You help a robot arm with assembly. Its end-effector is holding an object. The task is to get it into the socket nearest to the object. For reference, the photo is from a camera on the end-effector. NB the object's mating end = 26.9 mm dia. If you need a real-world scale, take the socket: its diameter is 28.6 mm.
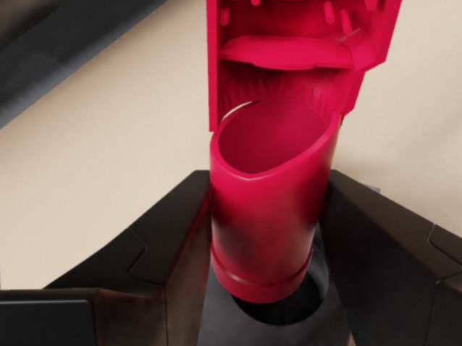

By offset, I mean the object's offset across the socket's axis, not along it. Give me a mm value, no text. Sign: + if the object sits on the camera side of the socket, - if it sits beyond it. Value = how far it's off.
-1.1

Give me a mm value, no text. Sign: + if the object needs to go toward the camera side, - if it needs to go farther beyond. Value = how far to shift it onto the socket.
1.1

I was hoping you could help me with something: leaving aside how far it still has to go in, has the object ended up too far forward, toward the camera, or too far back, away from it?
back

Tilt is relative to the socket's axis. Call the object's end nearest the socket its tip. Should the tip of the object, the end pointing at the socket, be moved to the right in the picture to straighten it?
Yes

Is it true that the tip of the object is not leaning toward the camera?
No

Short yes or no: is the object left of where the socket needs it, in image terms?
Yes

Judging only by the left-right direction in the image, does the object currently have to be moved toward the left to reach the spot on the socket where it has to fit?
No
